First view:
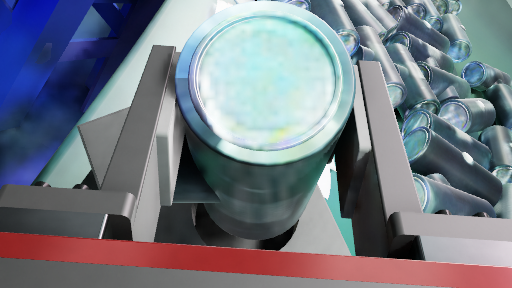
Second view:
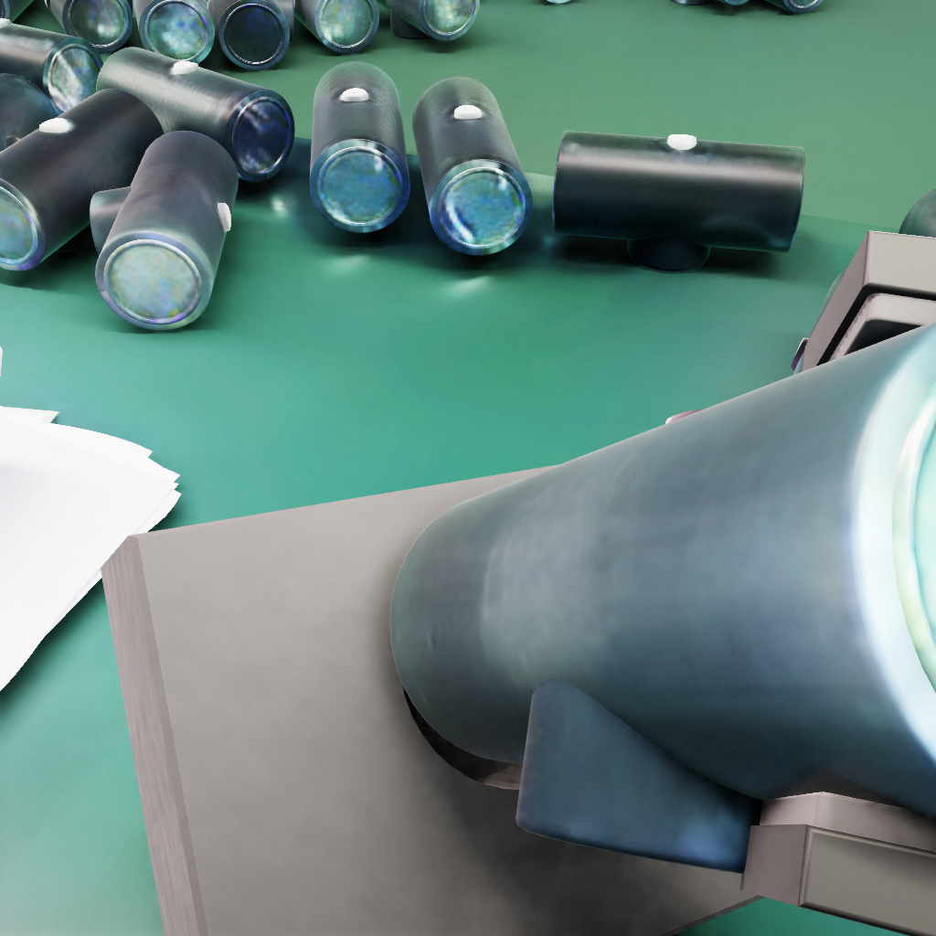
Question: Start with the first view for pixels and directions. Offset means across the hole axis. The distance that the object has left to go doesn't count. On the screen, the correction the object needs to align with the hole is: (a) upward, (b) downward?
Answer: (b) downward

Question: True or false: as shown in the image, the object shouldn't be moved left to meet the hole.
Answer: False

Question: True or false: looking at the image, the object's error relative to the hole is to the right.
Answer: True

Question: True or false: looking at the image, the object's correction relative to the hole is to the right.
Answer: False
